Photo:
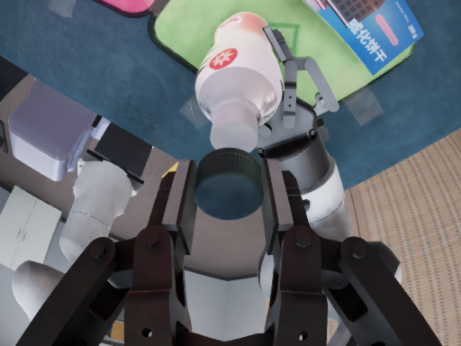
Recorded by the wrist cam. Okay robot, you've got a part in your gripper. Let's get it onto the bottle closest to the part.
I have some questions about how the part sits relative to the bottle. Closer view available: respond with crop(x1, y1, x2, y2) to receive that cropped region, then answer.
crop(160, 70, 320, 230)
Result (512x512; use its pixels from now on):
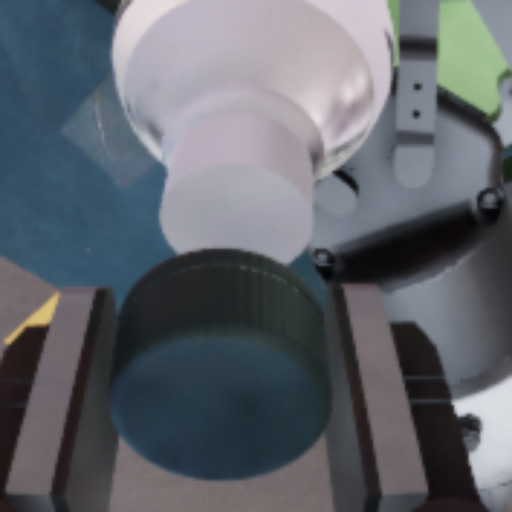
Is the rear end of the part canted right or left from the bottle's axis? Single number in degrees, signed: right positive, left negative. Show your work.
Leading end at (221, 332)
10 mm back along its center line: (220, 377)
If it were straight, that would be at (215, 387)
The difference has a component of 3.8 px right
At about 6.97 px/mm, that's 3.8 / 6.97 = 0.5 mm
Its rear end leans asin(0.5 / 10) = 3° that way, so its leading end points left
Final answer: 3
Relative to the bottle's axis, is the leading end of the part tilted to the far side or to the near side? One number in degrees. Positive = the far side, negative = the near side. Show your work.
If it were straight, the part would be seen about 53° from end-on
It's seen about 40° from end-on
Its rear end leans 53 - 40 = 13° to the near side, so its leading end points to the far side
Final answer: 13
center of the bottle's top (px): (236, 224)
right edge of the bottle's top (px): (312, 232)
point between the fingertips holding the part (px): (220, 363)
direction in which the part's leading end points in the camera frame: [0.01, -0.64, 0.77]
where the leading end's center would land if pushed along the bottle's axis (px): (232, 221)
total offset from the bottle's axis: 0.9 mm
